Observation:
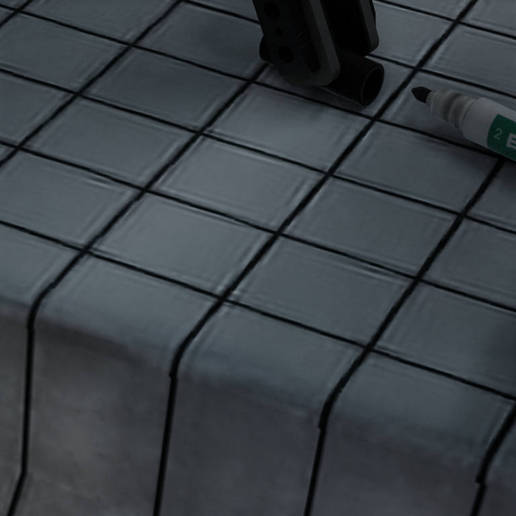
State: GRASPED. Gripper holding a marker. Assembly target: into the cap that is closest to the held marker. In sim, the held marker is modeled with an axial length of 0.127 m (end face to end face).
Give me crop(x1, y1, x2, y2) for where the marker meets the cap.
crop(340, 10, 490, 160)
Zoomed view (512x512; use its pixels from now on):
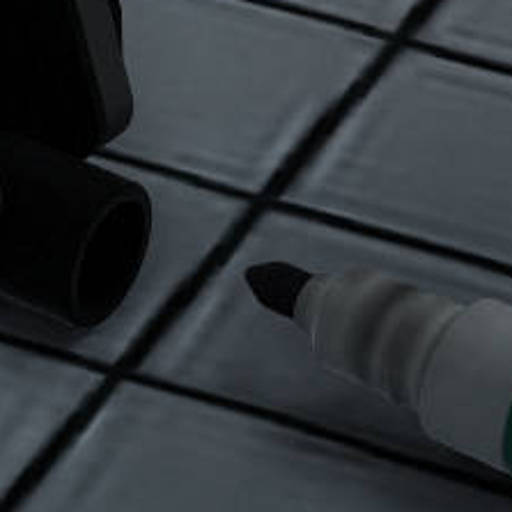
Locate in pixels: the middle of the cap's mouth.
[111, 256]
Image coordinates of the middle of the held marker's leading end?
[247, 272]
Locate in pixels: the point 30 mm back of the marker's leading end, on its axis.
[495, 383]
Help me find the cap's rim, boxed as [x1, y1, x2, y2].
[77, 199, 144, 313]
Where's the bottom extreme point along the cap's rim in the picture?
[87, 313]
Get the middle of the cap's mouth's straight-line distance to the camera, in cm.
67.6 cm
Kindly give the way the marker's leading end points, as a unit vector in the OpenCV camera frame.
[-0.77, -0.40, 0.50]
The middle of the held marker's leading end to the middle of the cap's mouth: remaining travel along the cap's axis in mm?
13.5 mm
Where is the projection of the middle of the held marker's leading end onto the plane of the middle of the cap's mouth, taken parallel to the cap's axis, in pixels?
[133, 225]
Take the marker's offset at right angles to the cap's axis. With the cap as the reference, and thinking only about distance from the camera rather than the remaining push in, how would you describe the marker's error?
Further from the camera than the target
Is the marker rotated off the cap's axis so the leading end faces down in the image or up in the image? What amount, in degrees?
up, 1°
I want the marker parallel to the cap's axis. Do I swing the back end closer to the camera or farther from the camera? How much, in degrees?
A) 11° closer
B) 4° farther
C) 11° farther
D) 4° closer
B
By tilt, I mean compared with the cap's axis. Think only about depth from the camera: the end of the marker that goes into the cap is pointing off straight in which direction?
Away from the camera
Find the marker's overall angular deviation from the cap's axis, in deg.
4°
